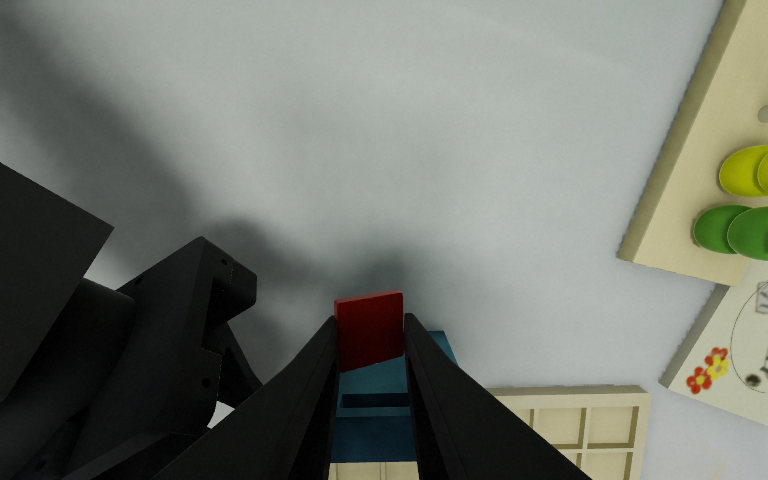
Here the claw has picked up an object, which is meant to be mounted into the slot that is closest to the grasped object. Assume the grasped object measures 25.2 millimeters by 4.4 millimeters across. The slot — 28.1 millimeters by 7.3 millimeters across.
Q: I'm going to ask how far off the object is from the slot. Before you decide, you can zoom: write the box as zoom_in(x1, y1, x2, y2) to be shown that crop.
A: zoom_in(300, 280, 470, 450)
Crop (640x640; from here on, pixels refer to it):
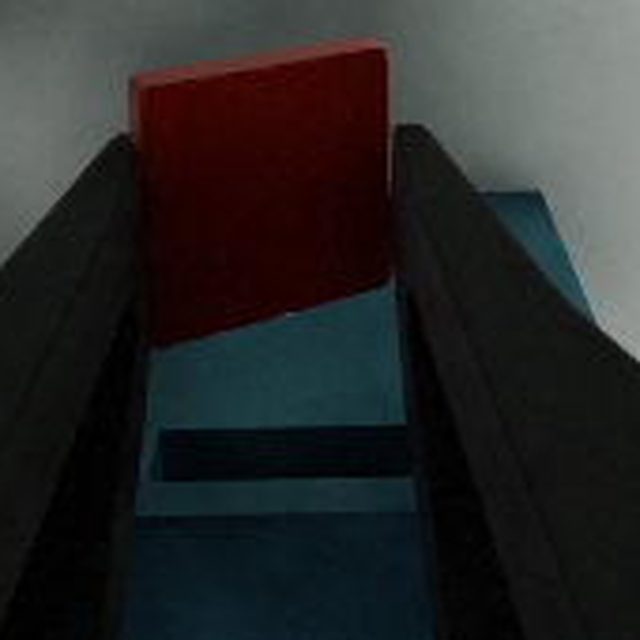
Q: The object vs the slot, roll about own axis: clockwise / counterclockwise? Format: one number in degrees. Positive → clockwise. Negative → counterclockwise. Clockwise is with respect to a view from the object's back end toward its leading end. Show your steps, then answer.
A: Across its leading end, its midline runs from (144, 342) to (382, 277)
Matched to the slot, that would run from (141, 310) to (398, 306)
So it's rolled about 26° counterclockwise
Answer: -26
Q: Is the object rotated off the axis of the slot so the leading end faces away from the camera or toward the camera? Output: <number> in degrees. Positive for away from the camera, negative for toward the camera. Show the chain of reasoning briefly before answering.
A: If it were straight, the object would be seen about 57° from end-on
It's seen about 59° from end-on
Its back end leans 59 - 57 = 2° away from the camera, so its leading end points toward the camera
Answer: -2
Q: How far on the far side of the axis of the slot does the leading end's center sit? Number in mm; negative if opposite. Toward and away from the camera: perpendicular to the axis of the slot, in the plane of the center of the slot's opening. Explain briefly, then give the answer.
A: Leading end at (269, 308), slot at (291, 452)
Gap along the axis ≈ 16.1 mm
Pushed straight in, it lands at (275, 455)
Its miss has a component of 2.1 px toward the camera
Scale that way ≈ 7.15 px/mm
Offset = 2.1 / 7.15 = 0.3 mm
Answer: -0.3
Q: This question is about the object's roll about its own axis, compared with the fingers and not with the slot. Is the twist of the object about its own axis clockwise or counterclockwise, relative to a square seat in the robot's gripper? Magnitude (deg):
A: counterclockwise, 24 degrees
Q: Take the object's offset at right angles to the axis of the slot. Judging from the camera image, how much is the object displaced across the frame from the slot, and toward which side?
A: 1.6 mm toward the left
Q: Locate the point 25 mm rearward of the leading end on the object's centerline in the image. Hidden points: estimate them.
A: (262, 62)
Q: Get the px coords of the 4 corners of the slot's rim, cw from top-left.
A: (158, 429), (427, 423), (434, 476), (146, 482)
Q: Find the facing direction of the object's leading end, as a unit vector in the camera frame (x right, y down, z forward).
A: [0.02, 0.99, 0.13]
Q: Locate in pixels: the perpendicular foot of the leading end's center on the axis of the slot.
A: (285, 305)
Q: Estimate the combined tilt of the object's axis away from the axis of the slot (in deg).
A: 2 degrees
